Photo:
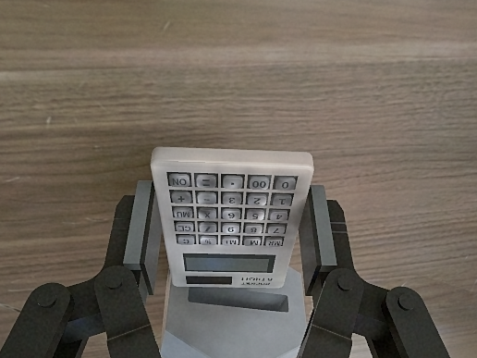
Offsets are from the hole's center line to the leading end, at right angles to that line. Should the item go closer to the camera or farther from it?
Farther
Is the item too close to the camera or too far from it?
Too close
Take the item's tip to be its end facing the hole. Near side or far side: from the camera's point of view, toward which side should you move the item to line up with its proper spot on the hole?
Far side
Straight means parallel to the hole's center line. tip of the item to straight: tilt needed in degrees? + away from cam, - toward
-6.5°
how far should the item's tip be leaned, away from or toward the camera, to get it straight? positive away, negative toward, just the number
-6.5°
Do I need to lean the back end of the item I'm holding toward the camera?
No.
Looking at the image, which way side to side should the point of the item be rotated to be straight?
Left
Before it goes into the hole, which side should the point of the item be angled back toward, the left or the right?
It should be angled back toward the left.
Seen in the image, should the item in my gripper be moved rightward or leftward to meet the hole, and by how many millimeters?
Rightward, 9.3 mm
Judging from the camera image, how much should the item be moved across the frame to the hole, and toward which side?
9.3 mm toward the right
